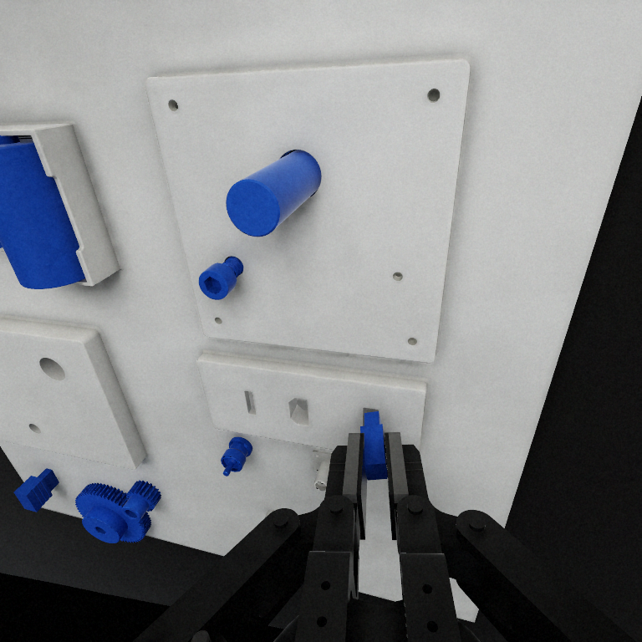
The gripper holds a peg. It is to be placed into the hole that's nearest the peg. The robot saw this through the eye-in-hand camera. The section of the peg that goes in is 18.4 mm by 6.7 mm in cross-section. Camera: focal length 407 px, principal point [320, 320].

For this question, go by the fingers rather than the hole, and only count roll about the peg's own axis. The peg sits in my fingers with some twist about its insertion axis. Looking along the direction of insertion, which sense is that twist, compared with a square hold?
Counterclockwise
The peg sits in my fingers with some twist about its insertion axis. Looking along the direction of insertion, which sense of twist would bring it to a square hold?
Clockwise
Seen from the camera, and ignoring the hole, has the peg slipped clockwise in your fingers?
No
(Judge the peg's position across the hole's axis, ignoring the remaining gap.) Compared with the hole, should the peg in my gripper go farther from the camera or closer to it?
It should go farther from the camera.
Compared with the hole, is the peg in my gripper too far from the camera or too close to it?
It's too close to the camera.
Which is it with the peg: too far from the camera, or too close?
Too close to the camera, 6 mm.
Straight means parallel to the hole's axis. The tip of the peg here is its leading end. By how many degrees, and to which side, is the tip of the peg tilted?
10° to the left
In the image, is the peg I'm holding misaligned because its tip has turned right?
No
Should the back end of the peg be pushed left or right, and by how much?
Left, 10°
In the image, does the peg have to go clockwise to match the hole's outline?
Yes.
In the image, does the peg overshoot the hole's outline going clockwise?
No.
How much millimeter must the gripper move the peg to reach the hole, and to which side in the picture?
2 mm to the left
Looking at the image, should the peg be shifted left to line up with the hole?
Yes
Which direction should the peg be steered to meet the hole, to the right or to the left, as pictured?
It should be steered to the left.
